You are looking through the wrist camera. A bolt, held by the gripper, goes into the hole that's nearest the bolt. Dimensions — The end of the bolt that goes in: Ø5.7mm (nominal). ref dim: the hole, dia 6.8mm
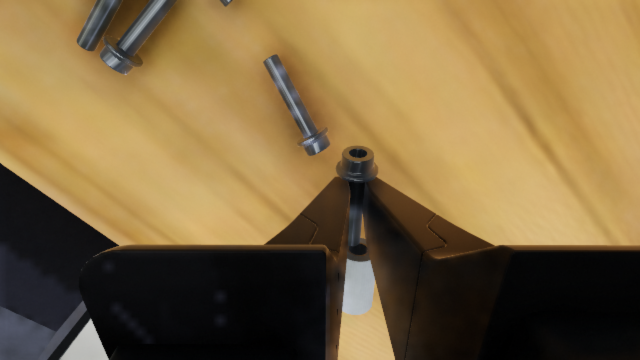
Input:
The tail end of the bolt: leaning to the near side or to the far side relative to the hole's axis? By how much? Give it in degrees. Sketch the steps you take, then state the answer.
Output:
If it were straight, the bolt would be seen about 54° from end-on
It's seen about 45° from end-on
Its tail end leans 54 - 45 = 9° to the near side, so its leading end points to the far side
So: near side, 9°
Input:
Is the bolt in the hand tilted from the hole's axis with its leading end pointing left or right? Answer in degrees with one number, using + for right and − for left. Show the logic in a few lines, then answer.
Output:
Leading end at (351, 241)
30 mm back along its center line: (356, 171)
If it were straight, that would be at (357, 163)
The difference has a component of 0.3 px left
At about 3.23 px/mm, that's 0.3 / 3.23 = 0.1 mm
Its tail end leans asin(0.1 / 30) = 0° that way
So: 0
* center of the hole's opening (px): (358, 248)
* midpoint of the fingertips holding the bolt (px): (351, 191)
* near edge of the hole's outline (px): (357, 255)
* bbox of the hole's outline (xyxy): [348, 243, 367, 255]
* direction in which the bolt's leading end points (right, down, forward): [0.00, 0.82, 0.58]
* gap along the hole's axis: 3.1 mm
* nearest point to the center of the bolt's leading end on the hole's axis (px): (358, 242)
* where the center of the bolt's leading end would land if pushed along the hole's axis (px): (351, 248)
